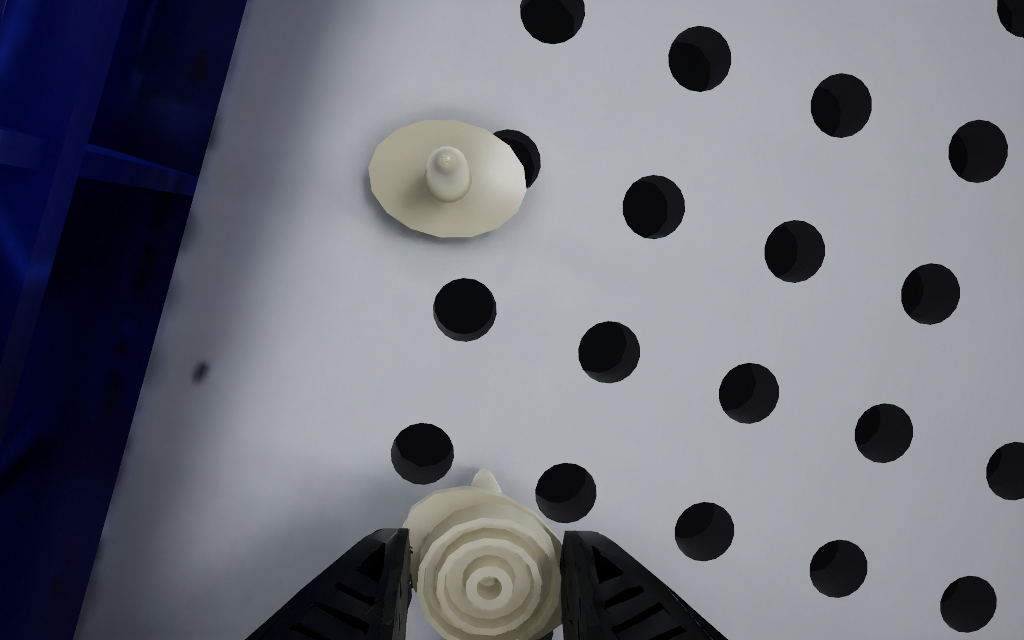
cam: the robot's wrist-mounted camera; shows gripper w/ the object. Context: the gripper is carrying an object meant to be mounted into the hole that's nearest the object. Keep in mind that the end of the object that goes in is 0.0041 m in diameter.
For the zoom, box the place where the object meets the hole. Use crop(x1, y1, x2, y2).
crop(280, 290, 620, 630)
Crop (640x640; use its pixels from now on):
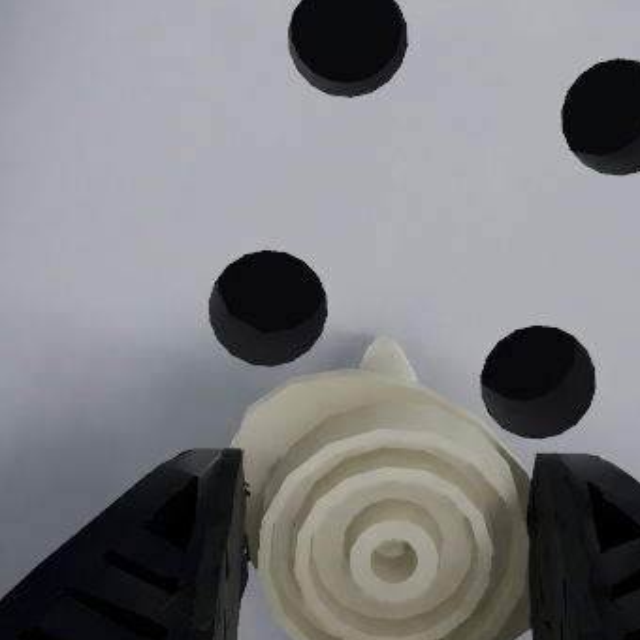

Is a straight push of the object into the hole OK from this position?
Not yet. Tilt the object's back end 5° up in the image, pivoting on its leading end. Shift the object 9.8 mm left. Then push it straight in.

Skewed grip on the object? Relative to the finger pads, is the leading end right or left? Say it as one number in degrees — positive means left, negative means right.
0
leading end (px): [382, 335]
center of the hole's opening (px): [268, 308]
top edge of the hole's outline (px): [267, 249]
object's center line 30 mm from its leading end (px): [390, 497]
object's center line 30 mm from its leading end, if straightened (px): [399, 457]
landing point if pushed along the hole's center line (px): [381, 328]
